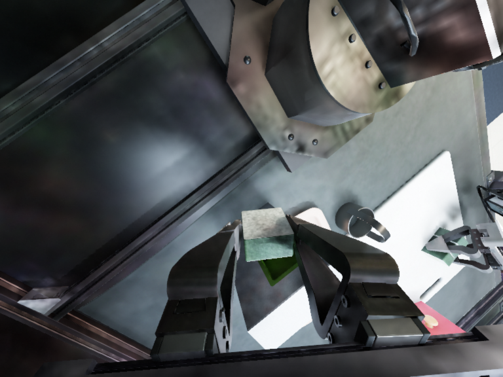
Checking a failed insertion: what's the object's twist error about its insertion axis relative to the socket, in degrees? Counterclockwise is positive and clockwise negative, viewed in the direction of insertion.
-14°
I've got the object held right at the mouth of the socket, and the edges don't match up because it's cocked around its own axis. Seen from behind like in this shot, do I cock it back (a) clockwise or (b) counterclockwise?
b
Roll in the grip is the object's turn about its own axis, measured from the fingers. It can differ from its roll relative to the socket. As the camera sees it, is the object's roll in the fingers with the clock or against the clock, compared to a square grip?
against the clock
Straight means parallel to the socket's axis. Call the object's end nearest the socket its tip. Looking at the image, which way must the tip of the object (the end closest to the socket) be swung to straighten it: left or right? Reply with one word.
right
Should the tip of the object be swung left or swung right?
It should be swung right.
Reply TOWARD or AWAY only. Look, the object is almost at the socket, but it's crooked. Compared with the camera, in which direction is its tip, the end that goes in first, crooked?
AWAY
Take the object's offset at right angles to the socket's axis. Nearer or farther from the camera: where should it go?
farther
